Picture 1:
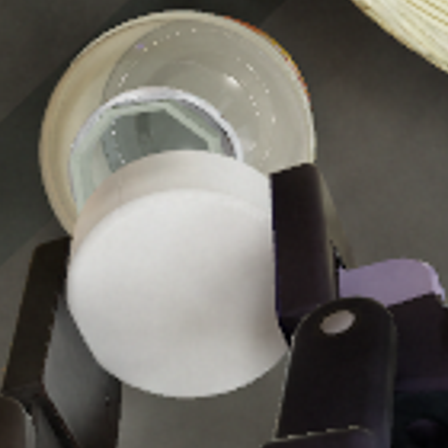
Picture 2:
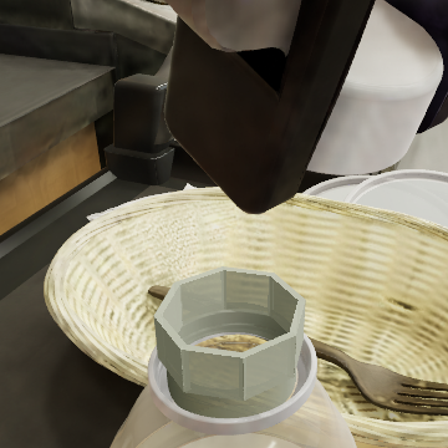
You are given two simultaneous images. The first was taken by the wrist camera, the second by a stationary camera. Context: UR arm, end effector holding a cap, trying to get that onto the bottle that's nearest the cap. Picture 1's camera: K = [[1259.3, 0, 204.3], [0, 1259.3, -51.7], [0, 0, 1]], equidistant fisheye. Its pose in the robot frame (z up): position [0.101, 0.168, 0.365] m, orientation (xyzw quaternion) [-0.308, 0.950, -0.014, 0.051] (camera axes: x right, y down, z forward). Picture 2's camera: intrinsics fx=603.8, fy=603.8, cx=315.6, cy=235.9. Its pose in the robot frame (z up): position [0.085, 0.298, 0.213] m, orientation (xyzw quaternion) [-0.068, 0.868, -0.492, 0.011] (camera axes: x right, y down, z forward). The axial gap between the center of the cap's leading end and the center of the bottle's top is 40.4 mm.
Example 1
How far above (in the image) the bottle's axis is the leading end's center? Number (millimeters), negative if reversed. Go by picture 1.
-6
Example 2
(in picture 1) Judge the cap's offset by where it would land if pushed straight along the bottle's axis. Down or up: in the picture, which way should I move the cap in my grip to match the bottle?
up
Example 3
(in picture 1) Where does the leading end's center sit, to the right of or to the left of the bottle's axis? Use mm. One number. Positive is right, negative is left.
+12
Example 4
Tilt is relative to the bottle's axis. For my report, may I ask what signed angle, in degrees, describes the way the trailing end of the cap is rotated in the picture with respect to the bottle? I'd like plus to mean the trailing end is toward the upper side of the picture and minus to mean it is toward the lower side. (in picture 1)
-18°
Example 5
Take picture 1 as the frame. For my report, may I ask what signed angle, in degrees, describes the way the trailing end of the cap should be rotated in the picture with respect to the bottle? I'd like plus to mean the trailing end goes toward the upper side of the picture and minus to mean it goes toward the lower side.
+18°
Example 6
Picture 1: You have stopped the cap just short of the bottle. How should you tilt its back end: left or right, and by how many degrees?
Left, 6°
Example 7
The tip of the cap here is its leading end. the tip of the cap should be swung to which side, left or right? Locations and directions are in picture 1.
right
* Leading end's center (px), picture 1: (187, 254)
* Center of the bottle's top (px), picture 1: (146, 178)
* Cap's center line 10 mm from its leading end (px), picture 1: (187, 287)
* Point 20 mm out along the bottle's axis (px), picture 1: (129, 193)
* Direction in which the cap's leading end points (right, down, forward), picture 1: [-0.02, -0.25, 0.97]
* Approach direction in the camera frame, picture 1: [0.09, 0.06, 0.99]
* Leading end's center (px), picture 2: (309, 104)
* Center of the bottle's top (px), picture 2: (231, 306)
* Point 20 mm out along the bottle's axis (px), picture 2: (228, 215)
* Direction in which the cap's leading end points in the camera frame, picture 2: [-0.28, 0.69, 0.67]
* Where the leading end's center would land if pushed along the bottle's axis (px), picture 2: (300, 308)
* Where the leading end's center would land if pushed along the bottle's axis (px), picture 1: (210, 213)
